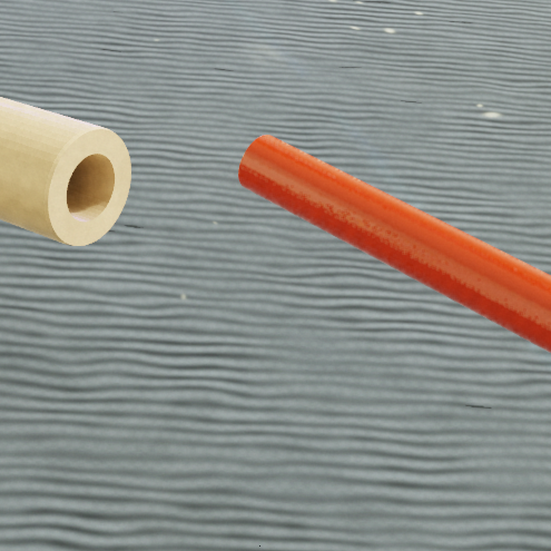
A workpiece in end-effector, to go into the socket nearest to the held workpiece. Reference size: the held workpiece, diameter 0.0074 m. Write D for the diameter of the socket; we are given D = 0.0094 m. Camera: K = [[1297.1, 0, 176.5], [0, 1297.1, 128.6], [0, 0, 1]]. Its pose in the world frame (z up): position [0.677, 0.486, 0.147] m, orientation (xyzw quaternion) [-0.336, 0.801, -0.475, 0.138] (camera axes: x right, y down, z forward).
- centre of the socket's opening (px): [91, 187]
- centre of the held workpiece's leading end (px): [257, 161]
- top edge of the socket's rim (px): [101, 154]
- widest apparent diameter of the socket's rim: 70 px
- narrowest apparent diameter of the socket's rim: 45 px
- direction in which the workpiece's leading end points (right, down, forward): [-0.72, -0.38, 0.58]
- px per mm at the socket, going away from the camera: 4.8

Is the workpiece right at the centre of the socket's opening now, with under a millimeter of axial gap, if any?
no
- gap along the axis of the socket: 21.8 mm
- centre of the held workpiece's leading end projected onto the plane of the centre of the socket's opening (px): [128, 123]
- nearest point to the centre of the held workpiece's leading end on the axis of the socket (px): [219, 231]

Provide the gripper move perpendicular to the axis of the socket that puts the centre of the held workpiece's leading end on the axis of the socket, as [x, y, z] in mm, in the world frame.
[-1.6, 8.0, -6.2]

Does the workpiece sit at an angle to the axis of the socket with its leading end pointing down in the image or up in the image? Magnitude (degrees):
up, 10°

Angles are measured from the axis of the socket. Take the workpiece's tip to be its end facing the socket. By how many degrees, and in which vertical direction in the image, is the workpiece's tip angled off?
10° up

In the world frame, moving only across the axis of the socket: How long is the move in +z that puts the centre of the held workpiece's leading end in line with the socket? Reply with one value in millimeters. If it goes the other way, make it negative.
-6.2

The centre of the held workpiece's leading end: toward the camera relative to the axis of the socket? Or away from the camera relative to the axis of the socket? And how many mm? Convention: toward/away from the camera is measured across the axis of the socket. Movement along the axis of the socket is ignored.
away, 3.4 mm

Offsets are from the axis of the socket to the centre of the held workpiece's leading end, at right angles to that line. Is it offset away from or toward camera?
Away

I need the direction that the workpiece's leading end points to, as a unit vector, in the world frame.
[1.00, -0.03, -0.04]

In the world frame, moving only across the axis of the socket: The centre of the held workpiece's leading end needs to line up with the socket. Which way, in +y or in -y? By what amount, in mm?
+y, 8.0 mm
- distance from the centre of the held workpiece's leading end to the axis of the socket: 10.3 mm
